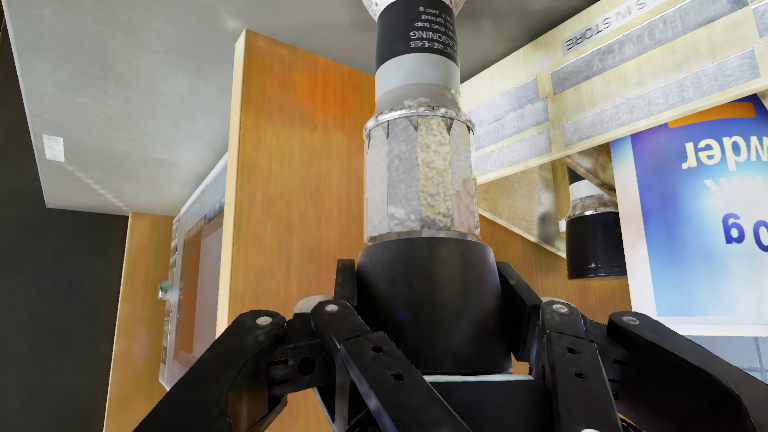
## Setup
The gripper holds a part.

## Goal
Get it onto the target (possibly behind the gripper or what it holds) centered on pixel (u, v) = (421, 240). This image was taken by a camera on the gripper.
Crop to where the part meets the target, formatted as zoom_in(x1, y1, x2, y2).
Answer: zoom_in(270, 130, 570, 430)
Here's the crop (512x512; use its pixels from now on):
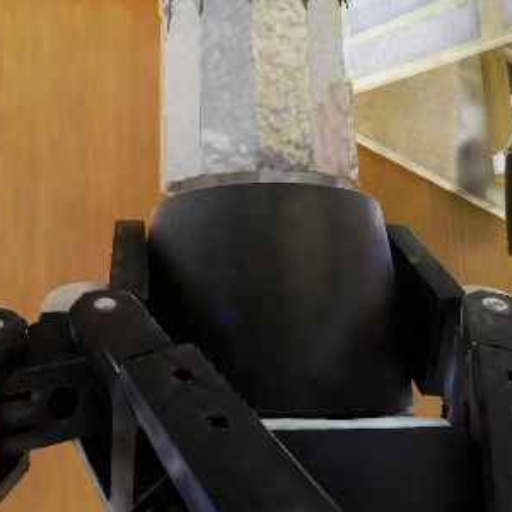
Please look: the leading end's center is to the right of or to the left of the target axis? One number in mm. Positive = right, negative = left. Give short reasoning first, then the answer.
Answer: Leading end at (264, 208), target at (258, 189)
Gap along the axis ≈ 7.6 mm
Pushed straight on, it lands at (262, 176)
Its miss has a component of 4.7 px right
Scale that way ≈ 4.15 px/mm
Offset = 4.7 / 4.15 = 1.1 mm
Answer: 1.1
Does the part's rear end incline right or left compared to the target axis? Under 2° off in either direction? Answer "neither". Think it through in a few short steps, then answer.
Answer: Leading end at (264, 208)
30 mm back along its center line: (269, 345)
If it were straight, that would be at (269, 345)
The difference has a component of 0.9 px left
At about 4.64 px/mm, that's 0.9 / 4.64 = 0.2 mm
Its rear end leans asin(0.2 / 30) = 0° that way
Answer: neither
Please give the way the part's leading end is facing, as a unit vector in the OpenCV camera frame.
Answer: [-0.01, -0.96, 0.29]
